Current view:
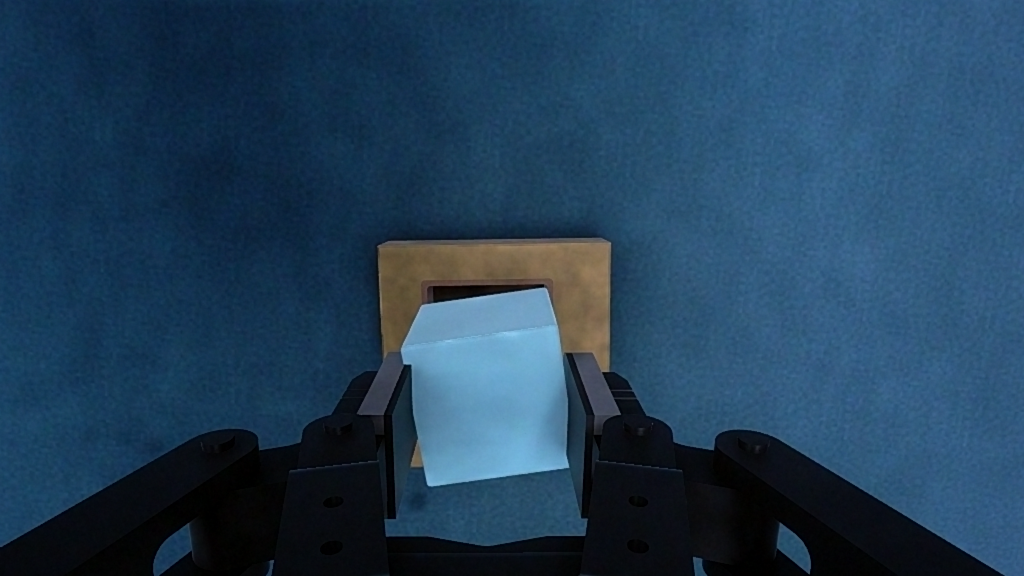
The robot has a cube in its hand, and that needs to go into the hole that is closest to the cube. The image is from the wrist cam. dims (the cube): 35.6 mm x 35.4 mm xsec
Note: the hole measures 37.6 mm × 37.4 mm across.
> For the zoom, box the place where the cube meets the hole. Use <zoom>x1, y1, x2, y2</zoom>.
<zoom>340, 220, 580, 460</zoom>
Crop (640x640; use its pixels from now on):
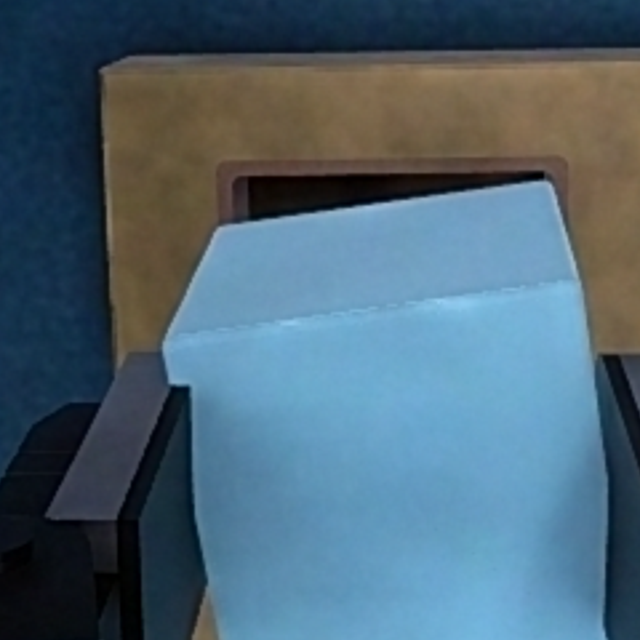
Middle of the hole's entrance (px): [395, 329]
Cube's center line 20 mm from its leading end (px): [404, 431]

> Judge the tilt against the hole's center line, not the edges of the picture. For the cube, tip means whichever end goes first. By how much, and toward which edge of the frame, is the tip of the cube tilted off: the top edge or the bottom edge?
5° toward the top edge

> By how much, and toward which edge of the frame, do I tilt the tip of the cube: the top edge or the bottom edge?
5° toward the bottom edge
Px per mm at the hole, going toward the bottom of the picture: 8.2
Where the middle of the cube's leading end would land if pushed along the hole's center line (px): [410, 316]

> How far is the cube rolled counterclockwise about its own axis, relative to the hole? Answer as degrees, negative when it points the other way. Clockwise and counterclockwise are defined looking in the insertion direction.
7

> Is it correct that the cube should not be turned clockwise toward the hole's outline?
No

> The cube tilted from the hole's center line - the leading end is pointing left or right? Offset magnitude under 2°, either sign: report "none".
none

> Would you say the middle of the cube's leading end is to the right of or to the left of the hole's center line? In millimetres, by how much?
1.7 mm right

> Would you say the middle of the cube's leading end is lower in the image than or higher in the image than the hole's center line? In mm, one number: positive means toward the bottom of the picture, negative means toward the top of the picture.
-1.5

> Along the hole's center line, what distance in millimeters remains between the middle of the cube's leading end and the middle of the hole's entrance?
Hard to tell when looking along the axis: about 2 to 23 mm. A look from the side would help.
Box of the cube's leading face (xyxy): [214, 177, 592, 532]
